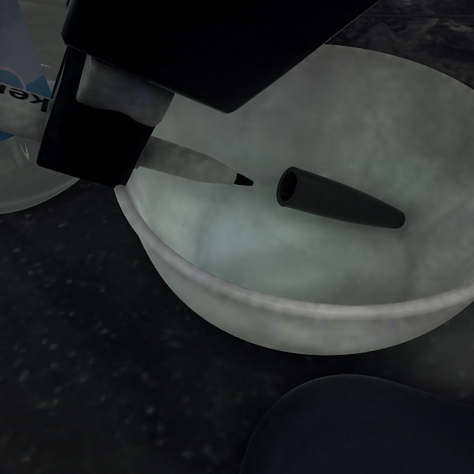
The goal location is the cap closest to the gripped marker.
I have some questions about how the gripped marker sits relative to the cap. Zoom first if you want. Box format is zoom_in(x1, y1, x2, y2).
zoom_in(130, 120, 300, 290)
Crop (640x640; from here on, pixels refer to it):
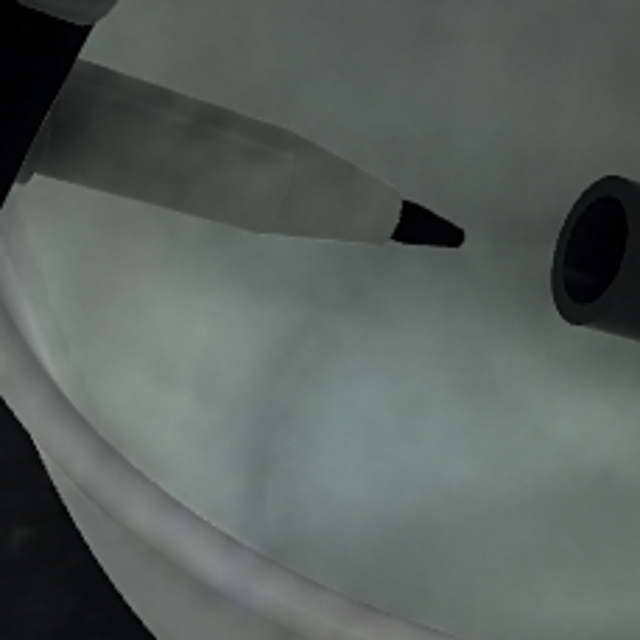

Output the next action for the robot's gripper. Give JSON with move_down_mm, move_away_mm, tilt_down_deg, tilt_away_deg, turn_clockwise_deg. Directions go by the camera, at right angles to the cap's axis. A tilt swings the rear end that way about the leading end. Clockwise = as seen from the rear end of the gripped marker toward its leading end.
{"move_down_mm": -2.2, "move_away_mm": 0.4, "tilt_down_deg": 0, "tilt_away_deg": -1, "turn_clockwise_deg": 0}

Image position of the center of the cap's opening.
(594, 250)

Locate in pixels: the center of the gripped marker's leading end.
(465, 240)

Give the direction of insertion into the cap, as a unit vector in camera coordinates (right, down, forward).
[0.87, 0.20, 0.44]

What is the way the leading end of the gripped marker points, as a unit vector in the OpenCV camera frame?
[0.88, 0.21, 0.43]

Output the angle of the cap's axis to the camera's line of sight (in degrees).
59.1

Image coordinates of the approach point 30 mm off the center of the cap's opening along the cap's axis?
(265, 150)

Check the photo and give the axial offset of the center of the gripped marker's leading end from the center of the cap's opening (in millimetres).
12.0

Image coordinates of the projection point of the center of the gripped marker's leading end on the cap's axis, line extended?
(471, 212)

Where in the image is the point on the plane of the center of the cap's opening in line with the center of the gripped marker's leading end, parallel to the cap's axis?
(589, 276)

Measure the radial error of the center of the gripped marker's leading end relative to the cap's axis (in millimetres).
2.2
